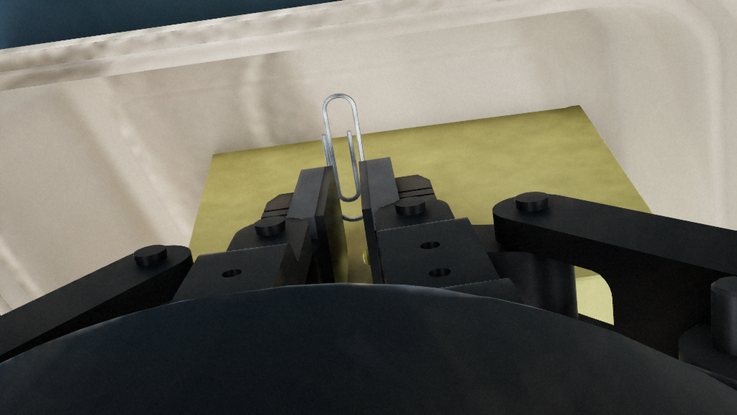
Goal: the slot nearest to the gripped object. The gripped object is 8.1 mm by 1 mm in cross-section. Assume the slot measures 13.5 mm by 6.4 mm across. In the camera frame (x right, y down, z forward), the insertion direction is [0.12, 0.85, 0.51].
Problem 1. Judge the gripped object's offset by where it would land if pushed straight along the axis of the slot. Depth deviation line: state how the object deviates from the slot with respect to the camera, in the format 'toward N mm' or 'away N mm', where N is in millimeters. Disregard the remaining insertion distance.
away 2.3 mm
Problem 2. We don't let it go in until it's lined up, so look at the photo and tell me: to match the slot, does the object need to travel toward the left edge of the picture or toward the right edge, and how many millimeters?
Toward the right edge, 7.1 mm
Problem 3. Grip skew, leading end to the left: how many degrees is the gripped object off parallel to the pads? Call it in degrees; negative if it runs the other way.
0
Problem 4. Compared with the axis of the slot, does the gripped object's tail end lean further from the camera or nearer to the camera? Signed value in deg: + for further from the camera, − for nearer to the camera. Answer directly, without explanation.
-1
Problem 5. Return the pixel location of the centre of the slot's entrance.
[393, 253]
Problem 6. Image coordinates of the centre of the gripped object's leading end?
[355, 221]
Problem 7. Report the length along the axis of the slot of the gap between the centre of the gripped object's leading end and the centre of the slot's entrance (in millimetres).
8.2
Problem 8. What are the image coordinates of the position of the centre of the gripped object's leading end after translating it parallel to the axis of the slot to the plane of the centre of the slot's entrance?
[360, 252]
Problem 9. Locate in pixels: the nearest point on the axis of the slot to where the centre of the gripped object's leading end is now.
[388, 221]
